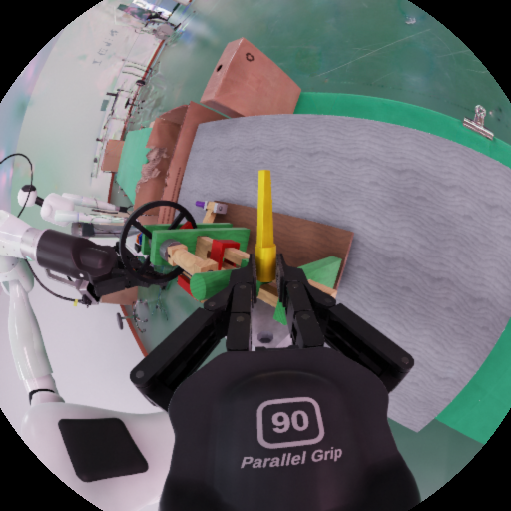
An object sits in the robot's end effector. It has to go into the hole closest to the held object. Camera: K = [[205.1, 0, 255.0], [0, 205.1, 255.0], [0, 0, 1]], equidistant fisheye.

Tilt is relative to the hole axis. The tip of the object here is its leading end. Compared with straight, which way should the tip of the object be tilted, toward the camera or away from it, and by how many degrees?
Away from the camera, 11°
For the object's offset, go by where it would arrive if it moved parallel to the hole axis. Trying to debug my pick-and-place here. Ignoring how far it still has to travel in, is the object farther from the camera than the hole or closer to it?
Closer
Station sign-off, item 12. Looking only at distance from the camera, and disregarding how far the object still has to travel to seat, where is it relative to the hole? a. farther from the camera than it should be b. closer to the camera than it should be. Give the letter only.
b
